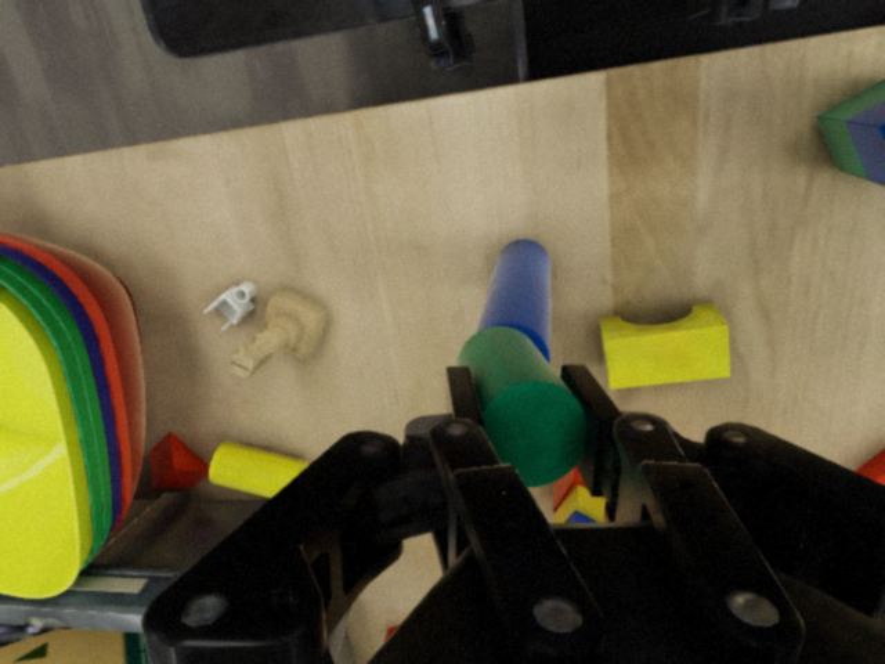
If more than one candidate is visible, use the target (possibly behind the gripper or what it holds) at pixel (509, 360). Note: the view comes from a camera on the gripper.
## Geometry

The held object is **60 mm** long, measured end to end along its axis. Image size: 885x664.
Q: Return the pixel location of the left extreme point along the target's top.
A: (469,353)
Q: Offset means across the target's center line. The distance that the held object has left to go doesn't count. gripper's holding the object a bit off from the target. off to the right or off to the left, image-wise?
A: to the left
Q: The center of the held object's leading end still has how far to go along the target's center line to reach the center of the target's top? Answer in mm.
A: 6.5 mm
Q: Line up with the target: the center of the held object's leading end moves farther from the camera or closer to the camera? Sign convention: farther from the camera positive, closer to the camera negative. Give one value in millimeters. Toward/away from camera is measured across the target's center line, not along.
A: 0.5
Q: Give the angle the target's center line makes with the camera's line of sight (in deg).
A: 27°
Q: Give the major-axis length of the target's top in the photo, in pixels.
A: 81 px
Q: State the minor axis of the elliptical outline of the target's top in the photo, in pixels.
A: 71 px
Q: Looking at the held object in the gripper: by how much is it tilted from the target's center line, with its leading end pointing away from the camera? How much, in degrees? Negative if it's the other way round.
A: 12
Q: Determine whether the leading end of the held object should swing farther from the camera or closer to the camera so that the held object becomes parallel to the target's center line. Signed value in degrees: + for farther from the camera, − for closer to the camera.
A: -12
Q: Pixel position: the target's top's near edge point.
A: (515,324)
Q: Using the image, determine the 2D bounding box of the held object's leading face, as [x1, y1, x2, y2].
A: [456, 325, 538, 404]
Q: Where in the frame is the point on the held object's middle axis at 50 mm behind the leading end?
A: (525,421)
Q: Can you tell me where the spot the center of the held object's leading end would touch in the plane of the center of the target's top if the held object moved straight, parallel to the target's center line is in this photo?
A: (499,357)
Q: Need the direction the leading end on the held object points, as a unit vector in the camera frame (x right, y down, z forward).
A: [-0.06, -0.25, 0.97]
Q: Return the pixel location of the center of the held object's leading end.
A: (497,365)
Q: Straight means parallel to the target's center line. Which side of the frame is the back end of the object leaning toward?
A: Right
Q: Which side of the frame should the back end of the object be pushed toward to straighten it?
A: Left
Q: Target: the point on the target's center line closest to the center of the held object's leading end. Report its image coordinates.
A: (507,368)
